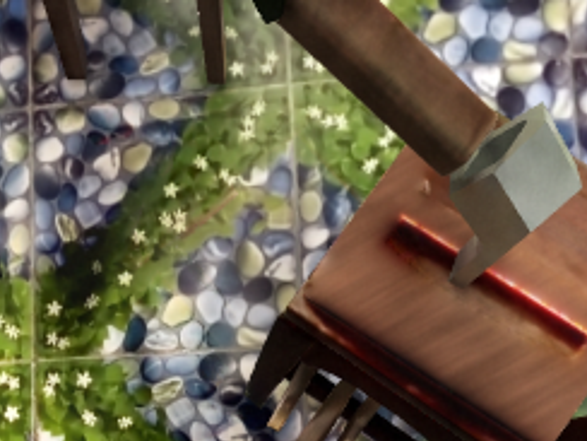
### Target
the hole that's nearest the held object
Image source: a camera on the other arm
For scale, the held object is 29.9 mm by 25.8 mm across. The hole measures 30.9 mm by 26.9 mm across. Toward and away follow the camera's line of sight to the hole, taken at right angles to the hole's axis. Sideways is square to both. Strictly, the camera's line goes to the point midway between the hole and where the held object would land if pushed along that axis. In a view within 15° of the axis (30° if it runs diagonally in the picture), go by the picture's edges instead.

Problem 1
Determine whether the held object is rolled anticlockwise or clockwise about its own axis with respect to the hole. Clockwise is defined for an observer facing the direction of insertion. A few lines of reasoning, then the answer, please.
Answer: Across its leading end, its midline runs from x=454, y=172 to x=489, y=128
Matched to the hole, that would run from x=459, y=169 to x=484, y=132
So it's rolled about 16° clockwise
Answer: clockwise

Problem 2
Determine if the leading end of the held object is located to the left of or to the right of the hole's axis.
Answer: left

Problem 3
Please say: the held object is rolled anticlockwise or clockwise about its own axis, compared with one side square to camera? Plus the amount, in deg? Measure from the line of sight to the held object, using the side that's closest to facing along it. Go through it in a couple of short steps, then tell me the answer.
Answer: Across its leading end, its midline runs from x=454, y=172 to x=489, y=128
Square to the camera, that would run from x=450, y=174 to x=494, y=125
So it's rolled about 32° anticlockwise
Answer: anticlockwise, 32°

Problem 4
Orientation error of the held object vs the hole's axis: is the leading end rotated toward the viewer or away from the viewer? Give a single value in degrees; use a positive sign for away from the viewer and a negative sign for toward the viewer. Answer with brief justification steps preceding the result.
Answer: If it were straight, the held object would be seen about 71° from end-on
It's seen about 80° from end-on
Its rear end leans 80 - 71 = 9° away from the viewer, so its leading end points toward the viewer
Answer: -9

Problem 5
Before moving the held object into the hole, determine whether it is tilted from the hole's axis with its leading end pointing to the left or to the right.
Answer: right

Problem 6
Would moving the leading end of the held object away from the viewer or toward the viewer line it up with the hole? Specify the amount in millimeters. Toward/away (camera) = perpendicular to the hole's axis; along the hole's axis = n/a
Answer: Hard to tell from this view: somewhere between 5.0 mm toward and 12.0 mm away. A closer look or another angle would help.

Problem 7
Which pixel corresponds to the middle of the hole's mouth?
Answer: x=492, y=151

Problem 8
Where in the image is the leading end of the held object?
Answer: x=471, y=151

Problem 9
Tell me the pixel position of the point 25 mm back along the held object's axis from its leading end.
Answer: x=441, y=121

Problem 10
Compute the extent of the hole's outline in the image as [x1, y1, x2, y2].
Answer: [461, 120, 526, 179]

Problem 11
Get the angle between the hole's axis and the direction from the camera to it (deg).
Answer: 70°

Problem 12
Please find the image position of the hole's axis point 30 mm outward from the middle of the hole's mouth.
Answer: x=466, y=107

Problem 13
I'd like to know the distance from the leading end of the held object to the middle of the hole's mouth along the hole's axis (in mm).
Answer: 8.4 mm

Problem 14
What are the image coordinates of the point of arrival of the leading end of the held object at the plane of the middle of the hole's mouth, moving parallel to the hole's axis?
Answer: x=478, y=162
